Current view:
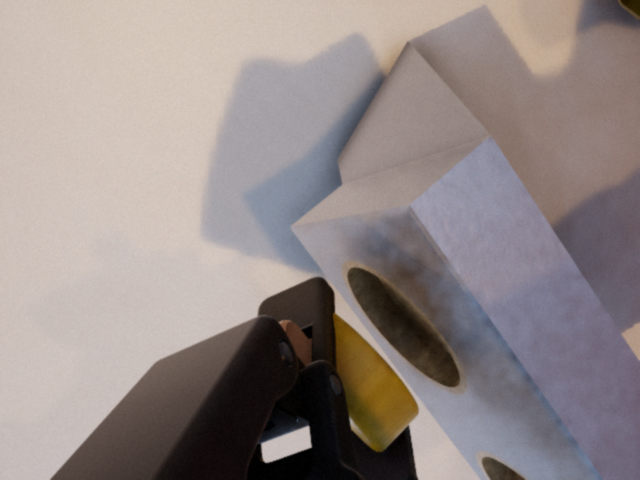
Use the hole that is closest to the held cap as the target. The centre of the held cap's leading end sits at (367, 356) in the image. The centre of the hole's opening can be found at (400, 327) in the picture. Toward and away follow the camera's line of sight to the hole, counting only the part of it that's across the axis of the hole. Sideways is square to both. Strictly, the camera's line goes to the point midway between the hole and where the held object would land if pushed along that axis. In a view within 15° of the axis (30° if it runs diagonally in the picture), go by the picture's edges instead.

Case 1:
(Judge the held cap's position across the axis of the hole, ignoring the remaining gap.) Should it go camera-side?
Yes.
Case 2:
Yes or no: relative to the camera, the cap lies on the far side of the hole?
Yes
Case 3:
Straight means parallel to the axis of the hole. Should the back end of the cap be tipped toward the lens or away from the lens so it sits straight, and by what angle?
Toward the lens, 3°
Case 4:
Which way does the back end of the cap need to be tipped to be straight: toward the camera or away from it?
The back end needs to be tipped toward the camera.
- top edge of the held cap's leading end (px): (317, 302)
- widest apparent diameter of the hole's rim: 159 px
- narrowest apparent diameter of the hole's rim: 42 px
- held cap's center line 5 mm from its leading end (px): (354, 368)
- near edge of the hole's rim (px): (417, 311)
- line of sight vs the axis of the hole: 74°
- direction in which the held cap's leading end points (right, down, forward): [0.73, -0.64, 0.23]
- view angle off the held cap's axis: 81°
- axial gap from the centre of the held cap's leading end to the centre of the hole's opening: 11 mm
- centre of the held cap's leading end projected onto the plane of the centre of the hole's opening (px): (394, 330)
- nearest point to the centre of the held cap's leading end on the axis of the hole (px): (372, 353)
